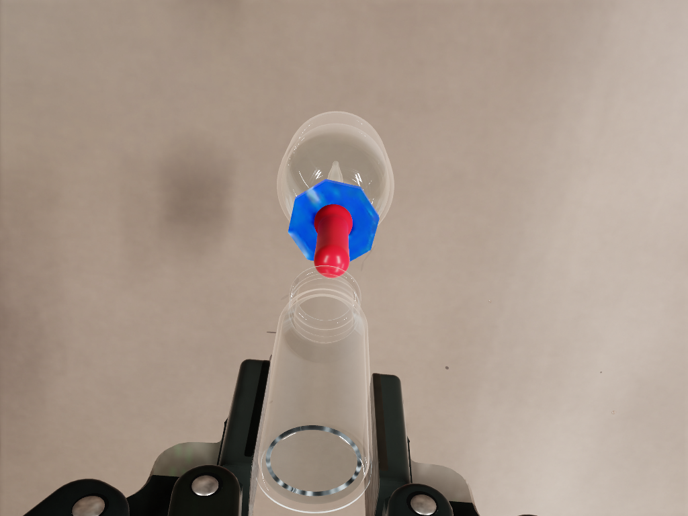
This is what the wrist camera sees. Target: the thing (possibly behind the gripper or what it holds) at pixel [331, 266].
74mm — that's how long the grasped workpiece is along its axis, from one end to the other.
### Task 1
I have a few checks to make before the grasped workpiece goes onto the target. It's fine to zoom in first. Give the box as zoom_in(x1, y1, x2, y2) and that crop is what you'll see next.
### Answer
zoom_in(250, 230, 400, 380)
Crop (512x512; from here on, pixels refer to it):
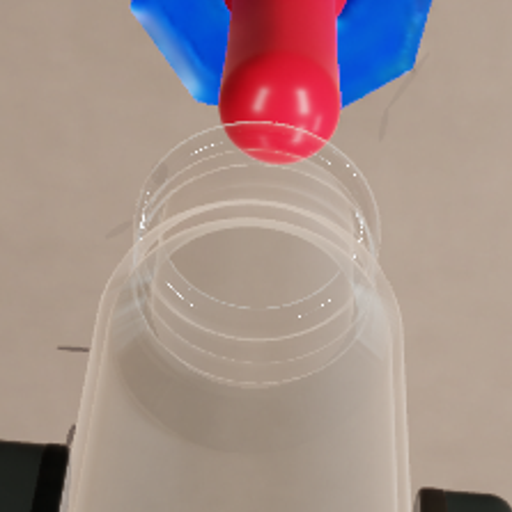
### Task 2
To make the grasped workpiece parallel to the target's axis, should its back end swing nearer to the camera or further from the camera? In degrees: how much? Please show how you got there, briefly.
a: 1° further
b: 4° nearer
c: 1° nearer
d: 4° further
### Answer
If it were straight, the grasped workpiece would be seen about 28° from end-on
It's seen about 32° from end-on
Its back end leans 32 - 28 = 4° further from the camera, so its leading end points nearer to the camera
=> b
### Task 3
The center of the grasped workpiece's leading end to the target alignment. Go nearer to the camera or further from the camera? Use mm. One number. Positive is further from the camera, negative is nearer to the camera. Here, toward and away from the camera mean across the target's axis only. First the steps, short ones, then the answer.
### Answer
Leading end at x=257, y=223, target at x=278, y=126
Gap along the axis ≈ 15.9 mm
Pushed straight on, it lands at x=261, y=150
Its miss has a component of 25.1 px further from the camera
Scale that way ≈ 8.8 px/mm
Offset = 25.1 / 8.8 = 2.9 mm
=> -2.9
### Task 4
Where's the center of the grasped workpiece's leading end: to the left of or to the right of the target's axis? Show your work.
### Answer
Leading end at x=257, y=223, target at x=278, y=126
Gap along the axis ≈ 15.9 mm
Pushed straight on, it lands at x=261, y=150
Its miss has a component of 15.4 px to the left
Scale that way ≈ 9.82 px/mm
Offset = 15.4 / 9.82 = 1.6 mm
=> left
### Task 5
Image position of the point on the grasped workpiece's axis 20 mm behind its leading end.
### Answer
x=249, y=344
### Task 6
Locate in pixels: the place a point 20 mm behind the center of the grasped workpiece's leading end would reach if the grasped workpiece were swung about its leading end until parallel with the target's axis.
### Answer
x=251, y=333
